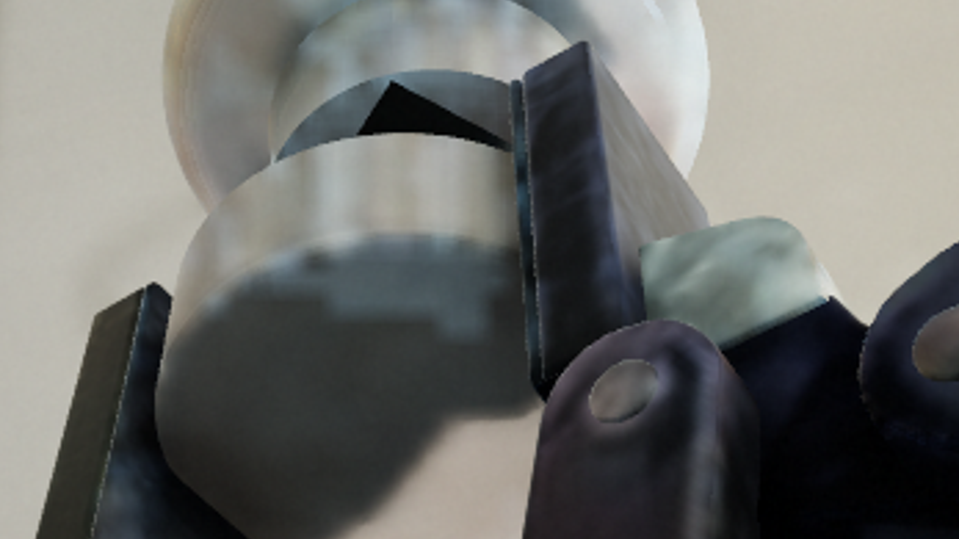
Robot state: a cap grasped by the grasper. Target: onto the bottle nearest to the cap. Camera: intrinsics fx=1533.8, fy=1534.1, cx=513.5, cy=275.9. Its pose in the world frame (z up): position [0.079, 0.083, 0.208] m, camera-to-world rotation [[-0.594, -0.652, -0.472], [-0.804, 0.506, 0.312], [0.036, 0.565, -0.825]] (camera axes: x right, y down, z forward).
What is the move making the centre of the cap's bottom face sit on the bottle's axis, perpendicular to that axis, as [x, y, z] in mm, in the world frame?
[1.4, -4.2, 0.0]
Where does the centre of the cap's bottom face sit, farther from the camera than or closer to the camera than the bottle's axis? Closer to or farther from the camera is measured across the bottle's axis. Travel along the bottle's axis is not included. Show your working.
Leading end at (406, 324), bottle at (435, 224)
Gap along the axis ≈ 10.2 mm
Pushed straight on, it lands at (408, 257)
Its miss has a component of 34.5 px farther from the camera
Scale that way ≈ 9.26 px/mm
Offset = 34.5 / 9.26 = 3.7 mm
=> farther
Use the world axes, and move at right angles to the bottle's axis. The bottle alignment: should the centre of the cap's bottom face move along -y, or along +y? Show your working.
Move right ≈ 2.3 mm, along [-0.64, -0.77, 0.00]
Move farther from the camera ≈ -3.7 mm, along [-0.77, 0.64, 0.00]
y: 2.3 × -0.77 + -3.7 × 0.64 = -4.1 mm
=> -y
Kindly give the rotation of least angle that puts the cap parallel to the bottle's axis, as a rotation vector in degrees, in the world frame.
[2, 4, 0]
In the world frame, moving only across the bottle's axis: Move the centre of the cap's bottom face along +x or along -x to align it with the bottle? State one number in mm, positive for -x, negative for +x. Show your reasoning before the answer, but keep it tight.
Move right ≈ 2.3 mm, along [-0.64, -0.77, 0.00]
Move farther from the camera ≈ -3.7 mm, along [-0.77, 0.64, 0.00]
x: 2.3 × -0.64 + -3.7 × -0.77 = 1.4 mm
=> -1.4
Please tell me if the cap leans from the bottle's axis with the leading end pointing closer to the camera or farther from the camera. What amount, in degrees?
closer, 5°
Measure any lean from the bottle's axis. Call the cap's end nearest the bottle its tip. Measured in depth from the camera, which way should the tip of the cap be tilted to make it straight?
Away from the camera
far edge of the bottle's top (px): (431, 361)
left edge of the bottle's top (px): (260, 219)
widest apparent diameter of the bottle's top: 344 px
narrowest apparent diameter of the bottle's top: 289 px
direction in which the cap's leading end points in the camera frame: [-0.05, -0.63, 0.77]
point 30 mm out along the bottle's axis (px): (433, 442)
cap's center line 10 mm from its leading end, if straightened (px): (403, 397)
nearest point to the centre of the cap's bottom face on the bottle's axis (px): (435, 289)
